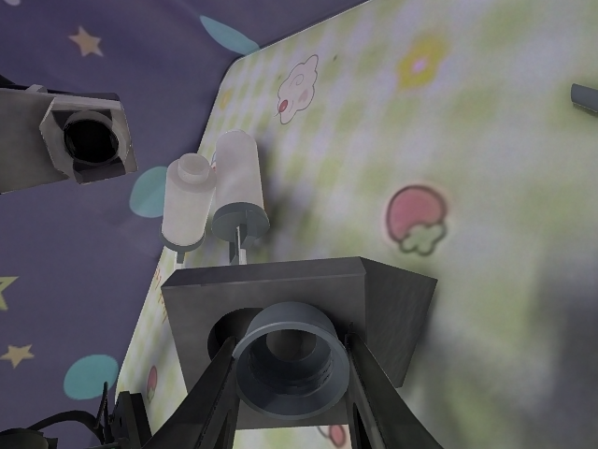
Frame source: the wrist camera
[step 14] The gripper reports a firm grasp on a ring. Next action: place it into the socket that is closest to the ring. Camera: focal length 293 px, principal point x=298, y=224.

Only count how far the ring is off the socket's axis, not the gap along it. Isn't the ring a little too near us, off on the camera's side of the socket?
Yes

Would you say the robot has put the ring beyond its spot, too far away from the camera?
No

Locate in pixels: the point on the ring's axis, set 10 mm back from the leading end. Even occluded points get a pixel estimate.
x=290, y=361

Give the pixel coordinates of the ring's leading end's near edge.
x=297, y=300

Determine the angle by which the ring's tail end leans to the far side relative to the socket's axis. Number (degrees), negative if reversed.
0

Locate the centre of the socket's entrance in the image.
x=255, y=349

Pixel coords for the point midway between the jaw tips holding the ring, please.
x=293, y=346

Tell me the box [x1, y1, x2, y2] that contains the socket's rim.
[207, 307, 304, 387]

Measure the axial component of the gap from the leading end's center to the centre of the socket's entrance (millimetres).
1.3

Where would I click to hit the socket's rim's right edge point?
x=303, y=355

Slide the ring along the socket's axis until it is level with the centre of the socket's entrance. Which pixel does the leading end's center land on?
x=291, y=337

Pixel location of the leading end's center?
x=291, y=339
